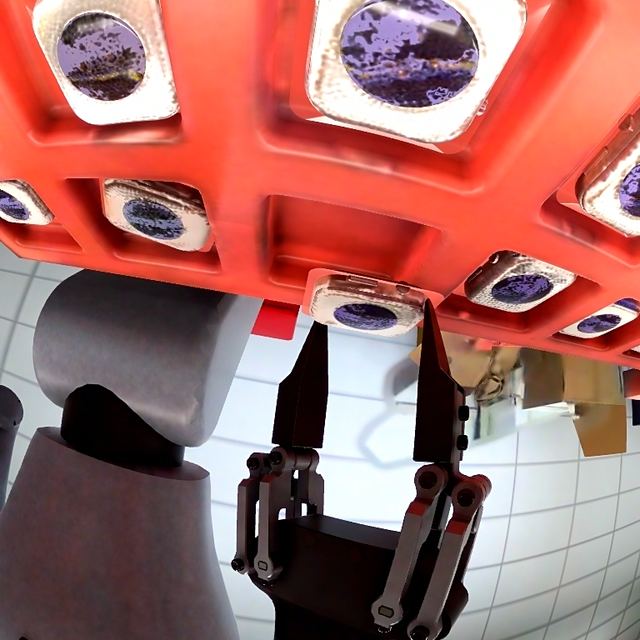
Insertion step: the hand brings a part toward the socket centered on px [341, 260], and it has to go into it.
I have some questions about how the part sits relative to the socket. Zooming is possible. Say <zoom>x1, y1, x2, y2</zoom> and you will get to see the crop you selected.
<zoom>140, 100, 530, 490</zoom>
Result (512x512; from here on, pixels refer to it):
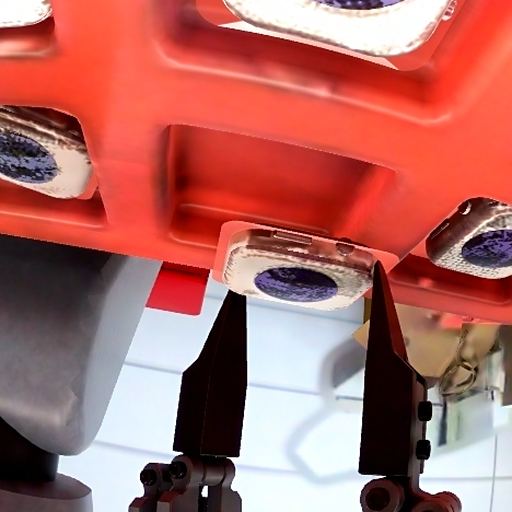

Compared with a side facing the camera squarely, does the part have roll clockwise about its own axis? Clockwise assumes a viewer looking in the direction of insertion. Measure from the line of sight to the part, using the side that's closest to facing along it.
yes
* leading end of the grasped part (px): [299, 258]
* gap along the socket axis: 1 mm
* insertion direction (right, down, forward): [0.14, -0.93, 0.35]

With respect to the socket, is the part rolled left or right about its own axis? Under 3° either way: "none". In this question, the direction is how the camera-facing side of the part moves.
none

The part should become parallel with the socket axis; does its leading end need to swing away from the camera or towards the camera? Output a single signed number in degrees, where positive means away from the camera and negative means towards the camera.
-2
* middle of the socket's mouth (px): [264, 210]

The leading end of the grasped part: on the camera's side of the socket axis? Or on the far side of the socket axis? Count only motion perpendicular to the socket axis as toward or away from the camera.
far side

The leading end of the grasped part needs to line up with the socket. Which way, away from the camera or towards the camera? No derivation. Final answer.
towards
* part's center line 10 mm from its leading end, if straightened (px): [296, 287]
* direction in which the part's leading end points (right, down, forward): [0.15, -0.92, 0.37]
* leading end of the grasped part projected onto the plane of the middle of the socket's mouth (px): [299, 254]
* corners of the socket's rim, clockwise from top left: [153, 121], [411, 173], [333, 269], [162, 239]
